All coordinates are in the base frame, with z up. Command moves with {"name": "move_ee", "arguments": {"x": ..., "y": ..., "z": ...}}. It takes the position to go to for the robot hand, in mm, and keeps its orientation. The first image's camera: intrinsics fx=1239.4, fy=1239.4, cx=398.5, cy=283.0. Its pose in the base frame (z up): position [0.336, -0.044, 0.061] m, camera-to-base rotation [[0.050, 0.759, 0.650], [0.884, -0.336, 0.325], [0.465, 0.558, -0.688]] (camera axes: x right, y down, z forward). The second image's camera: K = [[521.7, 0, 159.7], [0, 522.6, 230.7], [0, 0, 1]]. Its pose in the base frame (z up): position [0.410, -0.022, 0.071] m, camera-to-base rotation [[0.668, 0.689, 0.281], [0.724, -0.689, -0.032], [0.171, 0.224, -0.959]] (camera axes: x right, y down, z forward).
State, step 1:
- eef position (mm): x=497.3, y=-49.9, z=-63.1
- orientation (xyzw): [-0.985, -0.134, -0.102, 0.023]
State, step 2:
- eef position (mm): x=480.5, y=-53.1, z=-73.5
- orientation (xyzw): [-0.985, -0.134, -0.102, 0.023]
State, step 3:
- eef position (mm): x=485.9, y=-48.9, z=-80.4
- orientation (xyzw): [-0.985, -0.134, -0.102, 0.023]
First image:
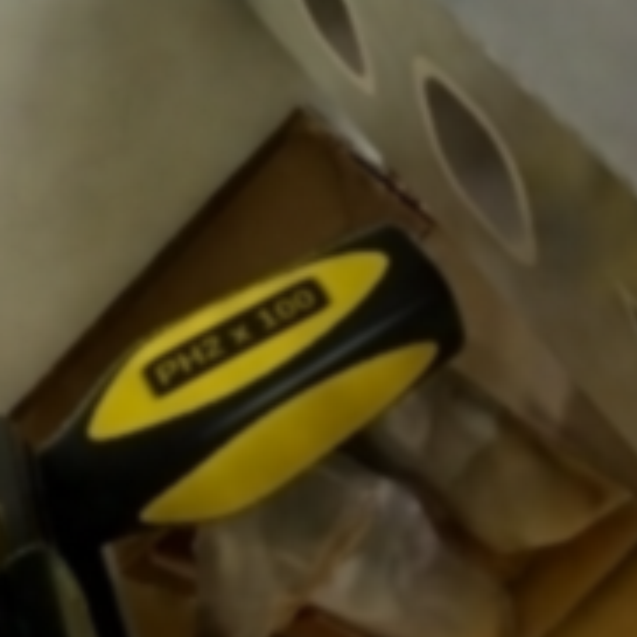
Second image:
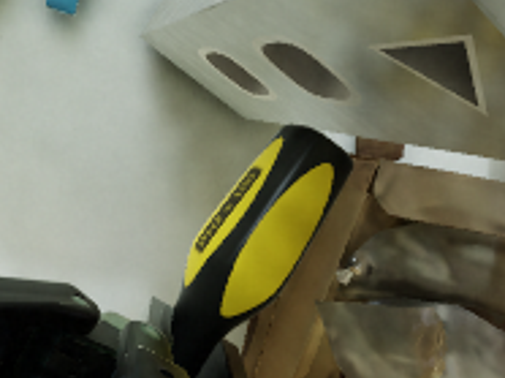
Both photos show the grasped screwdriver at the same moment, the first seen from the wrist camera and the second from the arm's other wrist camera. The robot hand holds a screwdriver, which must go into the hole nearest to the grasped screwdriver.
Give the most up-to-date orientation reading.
[-0.985, -0.134, -0.102, 0.023]
